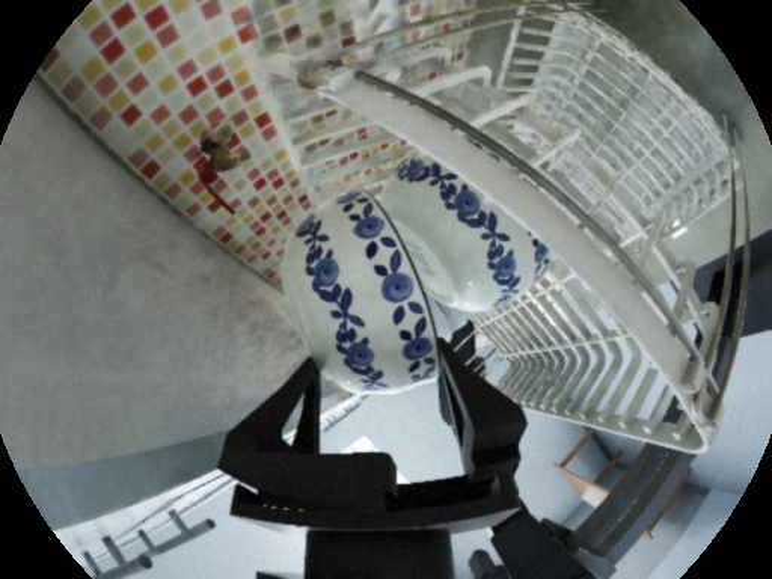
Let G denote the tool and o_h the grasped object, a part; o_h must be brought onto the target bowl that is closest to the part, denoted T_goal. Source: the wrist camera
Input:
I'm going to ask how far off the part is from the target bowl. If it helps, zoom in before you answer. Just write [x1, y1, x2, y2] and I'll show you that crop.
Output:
[190, 130, 530, 470]
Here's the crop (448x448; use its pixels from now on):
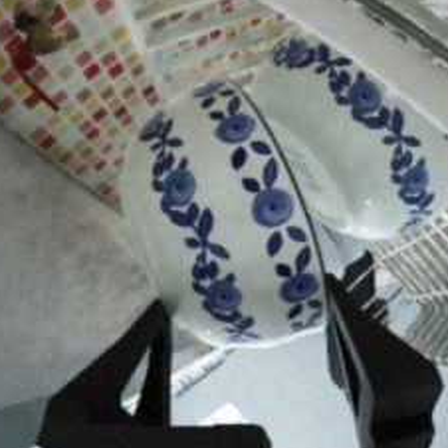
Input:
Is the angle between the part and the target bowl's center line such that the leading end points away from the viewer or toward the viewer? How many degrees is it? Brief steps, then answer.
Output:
If it were straight, the part would be seen about 81° from end-on
It's seen about 78° from end-on
Its tail end leans 81 - 78 = 3° toward the viewer, so its leading end points away from the viewer
Final answer: away, 3 degrees
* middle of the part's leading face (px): (263, 206)
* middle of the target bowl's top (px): (298, 175)
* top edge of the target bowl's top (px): (249, 117)
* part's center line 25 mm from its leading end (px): (222, 222)
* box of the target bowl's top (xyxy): [249, 111, 353, 234]
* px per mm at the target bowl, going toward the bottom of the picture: 1.7
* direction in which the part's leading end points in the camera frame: [0.91, -0.37, 0.18]
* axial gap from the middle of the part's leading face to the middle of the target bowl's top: 28.1 mm
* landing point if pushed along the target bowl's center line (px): (299, 176)
